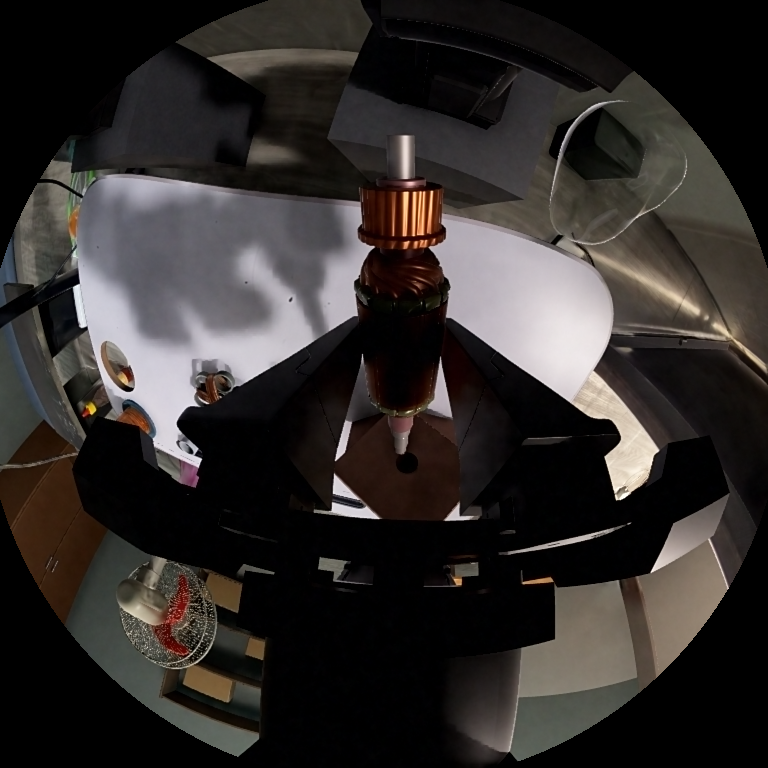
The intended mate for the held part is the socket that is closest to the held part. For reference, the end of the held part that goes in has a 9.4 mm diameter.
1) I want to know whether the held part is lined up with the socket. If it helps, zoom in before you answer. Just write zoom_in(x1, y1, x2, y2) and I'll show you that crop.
zoom_in(340, 400, 440, 500)
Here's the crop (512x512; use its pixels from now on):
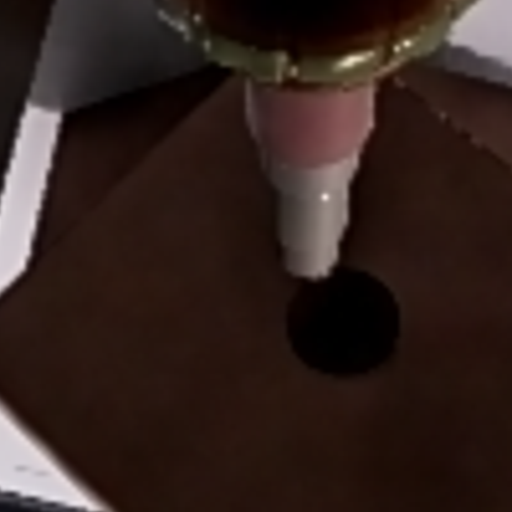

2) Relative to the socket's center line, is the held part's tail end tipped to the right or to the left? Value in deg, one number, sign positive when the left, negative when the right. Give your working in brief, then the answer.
Leading end at [307, 252]
30 mm back along its center line: [310, 131]
If it were straight, that would be at [303, 155]
The difference has a component of 6.8 px to the right
At about 9.01 px/mm, that's 6.8 / 9.01 = 0.8 mm
Its tail end leans asin(0.8 / 30) = 2° that way, so its leading end points to the left
Answer: -2

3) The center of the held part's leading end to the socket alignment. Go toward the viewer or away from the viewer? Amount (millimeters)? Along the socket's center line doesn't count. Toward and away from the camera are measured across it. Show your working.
Leading end at [307, 252], socket at [342, 321]
Gap along the axis ≈ 3.2 mm
Pushed straight in, it lands at [307, 261]
Its miss has a component of 60.2 px away from the viewer
Scale that way ≈ 7.17 px/mm
Offset = 60.2 / 7.17 = 8.4 mm
Answer: 8.4 mm toward

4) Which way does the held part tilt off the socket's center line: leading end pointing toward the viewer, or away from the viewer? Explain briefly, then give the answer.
Leading end at [307, 252]
30 mm back along its center line: [310, 131]
If it were straight, that would be at [303, 155]
The difference has a component of 24.6 px away from the viewer
At about 8.1 px/mm, that's 24.6 / 8.1 = 3.0 mm
Its tail end leans asin(3.0 / 30) = 6° that way, so its leading end points toward the viewer
Answer: Toward

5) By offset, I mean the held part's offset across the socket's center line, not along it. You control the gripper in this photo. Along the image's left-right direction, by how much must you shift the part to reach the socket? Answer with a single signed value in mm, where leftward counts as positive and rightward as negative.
-4.6 mm

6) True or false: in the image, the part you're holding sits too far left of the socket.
True

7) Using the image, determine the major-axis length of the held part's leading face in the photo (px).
61

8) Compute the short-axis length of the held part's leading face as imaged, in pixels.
54

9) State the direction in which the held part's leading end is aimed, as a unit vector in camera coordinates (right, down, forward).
[0.04, 0.65, 0.76]

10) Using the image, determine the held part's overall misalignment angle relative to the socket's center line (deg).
6
